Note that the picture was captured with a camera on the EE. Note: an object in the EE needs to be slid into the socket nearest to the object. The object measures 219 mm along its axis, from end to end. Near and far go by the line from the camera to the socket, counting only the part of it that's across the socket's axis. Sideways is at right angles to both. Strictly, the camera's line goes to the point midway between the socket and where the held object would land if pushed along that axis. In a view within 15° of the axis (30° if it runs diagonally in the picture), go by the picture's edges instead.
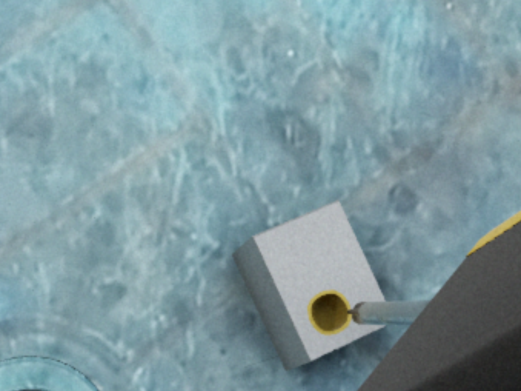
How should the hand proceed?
Swing the object's back end 7.9 deg up in the image, pivoting on its leading end. Shift the object 2.8 mm up in the image. Then slide it straight in.
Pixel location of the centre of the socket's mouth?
(329, 312)
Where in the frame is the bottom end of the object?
(352, 313)
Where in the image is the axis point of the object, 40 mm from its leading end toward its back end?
(405, 313)
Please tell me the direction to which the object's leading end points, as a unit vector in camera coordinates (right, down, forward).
[-0.40, 0.03, 0.92]
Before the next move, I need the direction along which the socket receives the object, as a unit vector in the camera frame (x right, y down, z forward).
[-0.36, 0.16, 0.92]
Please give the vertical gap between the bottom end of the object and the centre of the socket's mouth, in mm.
14.9 mm
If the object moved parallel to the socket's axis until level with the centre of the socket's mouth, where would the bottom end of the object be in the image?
(338, 320)
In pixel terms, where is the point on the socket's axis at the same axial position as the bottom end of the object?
(344, 305)
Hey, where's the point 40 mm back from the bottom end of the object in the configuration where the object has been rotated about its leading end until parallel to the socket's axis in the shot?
(398, 291)
